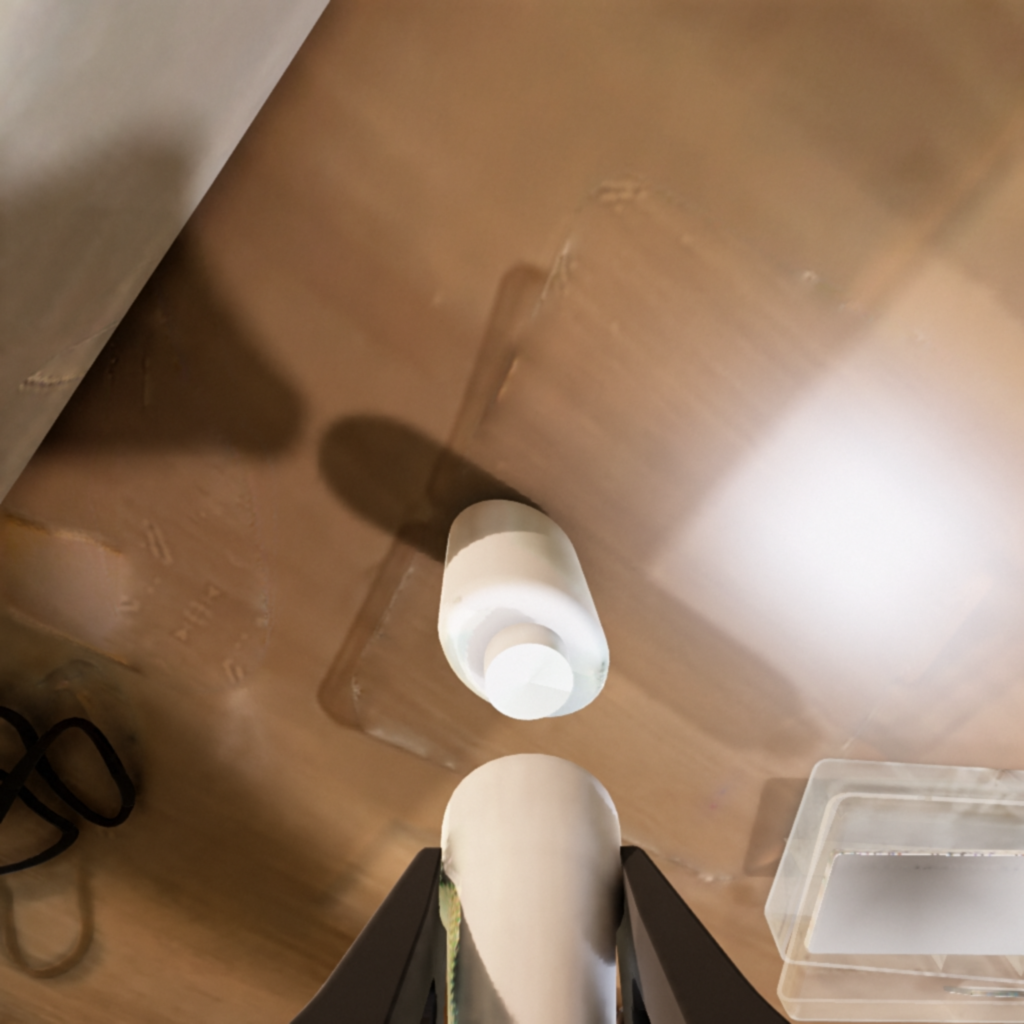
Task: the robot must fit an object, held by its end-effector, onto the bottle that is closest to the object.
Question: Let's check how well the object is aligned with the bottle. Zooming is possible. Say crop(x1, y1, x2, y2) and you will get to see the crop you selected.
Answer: crop(270, 500, 780, 1010)
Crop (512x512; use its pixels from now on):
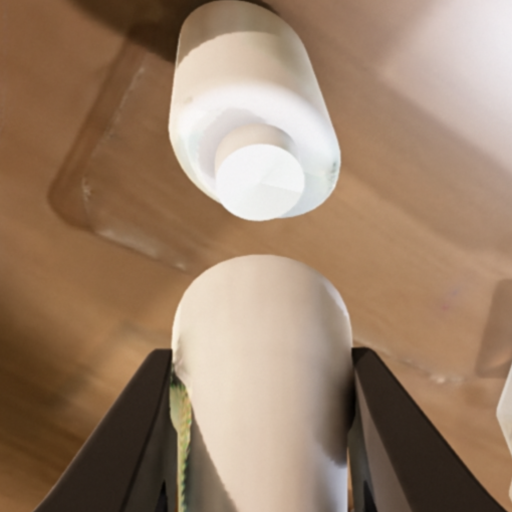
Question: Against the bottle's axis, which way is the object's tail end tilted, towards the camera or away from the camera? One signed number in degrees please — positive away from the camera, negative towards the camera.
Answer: 0
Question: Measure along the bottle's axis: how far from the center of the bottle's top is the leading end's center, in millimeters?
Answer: 32 mm
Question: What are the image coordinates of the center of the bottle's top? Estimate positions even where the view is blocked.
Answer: (259, 183)
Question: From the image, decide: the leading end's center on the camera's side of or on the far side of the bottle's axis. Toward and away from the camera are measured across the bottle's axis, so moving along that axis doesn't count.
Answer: far side
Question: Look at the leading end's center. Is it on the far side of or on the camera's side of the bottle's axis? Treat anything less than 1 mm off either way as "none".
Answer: far side
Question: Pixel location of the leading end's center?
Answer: (262, 324)
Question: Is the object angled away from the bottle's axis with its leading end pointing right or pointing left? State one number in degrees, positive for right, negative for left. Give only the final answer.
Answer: 4
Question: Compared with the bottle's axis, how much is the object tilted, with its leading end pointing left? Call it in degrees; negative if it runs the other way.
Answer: -4
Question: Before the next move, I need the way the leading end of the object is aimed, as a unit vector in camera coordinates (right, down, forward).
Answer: [0.03, -0.33, 0.94]
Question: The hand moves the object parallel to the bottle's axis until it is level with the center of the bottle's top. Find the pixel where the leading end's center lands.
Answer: (250, 197)
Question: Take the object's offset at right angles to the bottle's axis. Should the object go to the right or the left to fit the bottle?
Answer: It should go to the right.
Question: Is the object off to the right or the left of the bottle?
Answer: It's off to the left.
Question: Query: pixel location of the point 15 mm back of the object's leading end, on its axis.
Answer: (261, 413)
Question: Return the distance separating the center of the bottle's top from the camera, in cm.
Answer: 14.0 cm
